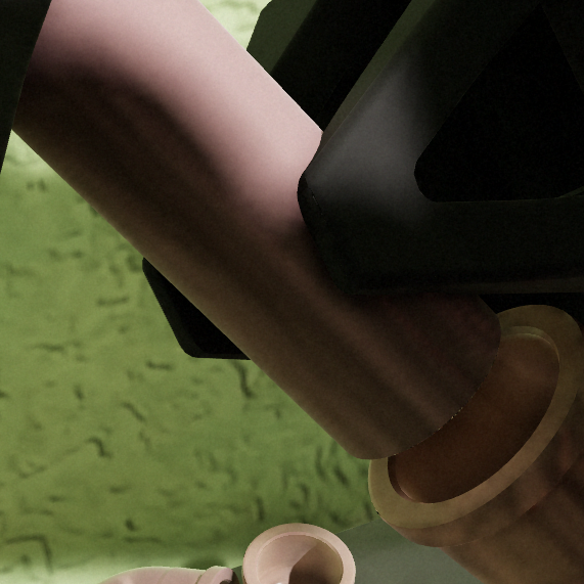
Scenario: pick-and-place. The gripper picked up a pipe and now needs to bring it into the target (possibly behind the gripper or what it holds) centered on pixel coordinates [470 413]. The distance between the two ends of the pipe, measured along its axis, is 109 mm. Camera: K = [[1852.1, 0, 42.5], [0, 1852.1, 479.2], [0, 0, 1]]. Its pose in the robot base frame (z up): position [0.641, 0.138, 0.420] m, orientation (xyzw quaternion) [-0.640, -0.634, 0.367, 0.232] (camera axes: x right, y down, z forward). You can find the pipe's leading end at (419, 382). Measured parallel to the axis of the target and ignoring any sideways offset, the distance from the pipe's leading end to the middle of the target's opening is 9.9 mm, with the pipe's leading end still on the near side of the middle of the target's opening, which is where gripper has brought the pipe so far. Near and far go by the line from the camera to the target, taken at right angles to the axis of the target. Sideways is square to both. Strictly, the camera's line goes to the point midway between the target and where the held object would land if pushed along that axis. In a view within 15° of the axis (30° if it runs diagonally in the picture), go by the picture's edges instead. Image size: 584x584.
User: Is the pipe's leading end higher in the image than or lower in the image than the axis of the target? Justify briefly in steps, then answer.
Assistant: Leading end at (419, 382), target at (470, 413)
Gap along the axis ≈ 9.9 mm
Pushed straight in, it lands at (468, 425)
Its miss has a component of 10.0 px down in the image
Scale that way ≈ 7.64 px/mm
Offset = 10.0 / 7.64 = 1.3 mm
=> lower
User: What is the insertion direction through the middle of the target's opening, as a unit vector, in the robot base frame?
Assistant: [0.00, 0.61, -0.79]
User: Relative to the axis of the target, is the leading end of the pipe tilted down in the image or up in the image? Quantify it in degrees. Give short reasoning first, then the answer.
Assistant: Leading end at (419, 382)
50 mm back along its center line: (160, 121)
If it were straight, that would be at (145, 143)
The difference has a component of 26.4 px up in the image
At about 8.46 px/mm, that's 26.4 / 8.46 = 3.1 mm
Its tail end leans asin(3.1 / 50) = 4° that way, so its leading end points down in the image
=> 4 degrees down
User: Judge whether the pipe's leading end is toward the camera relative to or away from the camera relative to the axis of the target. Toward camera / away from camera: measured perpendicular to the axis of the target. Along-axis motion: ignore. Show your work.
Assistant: Leading end at (419, 382), target at (470, 413)
Gap along the axis ≈ 9.9 mm
Pushed straight in, it lands at (468, 425)
Its miss has a component of 5.9 px toward the camera
Scale that way ≈ 4.04 px/mm
Offset = 5.9 / 4.04 = 1.5 mm
=> toward
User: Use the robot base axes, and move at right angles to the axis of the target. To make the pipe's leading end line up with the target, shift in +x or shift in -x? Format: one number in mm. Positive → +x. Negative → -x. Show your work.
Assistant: Move down in the image ≈ -1.3 mm, along [0.39, -0.73, -0.56]
Move away from the camera ≈ 1.5 mm, along [-0.92, -0.31, -0.24]
x: -1.3 × 0.39 + 1.5 × -0.92 = -1.9 mm
=> -1.9
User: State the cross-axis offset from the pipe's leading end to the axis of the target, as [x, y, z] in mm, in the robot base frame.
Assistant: [-1.9, 0.5, 0.4]
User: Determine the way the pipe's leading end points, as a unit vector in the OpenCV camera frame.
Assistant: [0.70, 0.61, 0.38]
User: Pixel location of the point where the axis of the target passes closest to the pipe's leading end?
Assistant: (421, 371)
